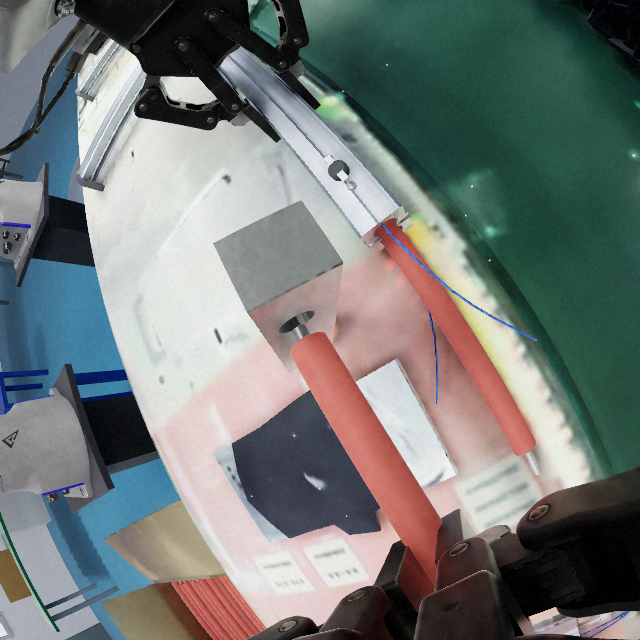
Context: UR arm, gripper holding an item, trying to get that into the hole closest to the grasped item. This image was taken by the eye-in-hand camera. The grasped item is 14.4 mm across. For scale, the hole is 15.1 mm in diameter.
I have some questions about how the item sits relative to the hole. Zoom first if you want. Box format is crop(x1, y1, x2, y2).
crop(240, 270, 410, 440)
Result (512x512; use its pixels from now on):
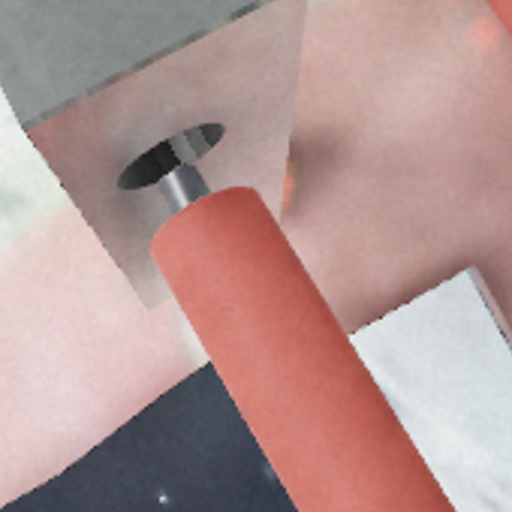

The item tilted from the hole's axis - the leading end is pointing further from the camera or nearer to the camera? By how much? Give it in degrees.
Further, 7°

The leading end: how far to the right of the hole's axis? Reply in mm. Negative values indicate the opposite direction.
-0.7

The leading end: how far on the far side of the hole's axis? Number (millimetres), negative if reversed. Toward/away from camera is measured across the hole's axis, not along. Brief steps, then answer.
Leading end at (175, 174), hole at (171, 157)
Gap along the axis ≈ 3.4 mm
Pushed straight in, it lands at (161, 150)
Its miss has a component of 10.3 px nearer to the camera
Scale that way ≈ 2.36 px/mm
Offset = 10.3 / 2.36 = 4.4 mm
Final answer: -4.4

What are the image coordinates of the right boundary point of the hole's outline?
(225, 126)

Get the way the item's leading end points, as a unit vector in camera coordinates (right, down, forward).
[-0.49, -0.79, 0.37]
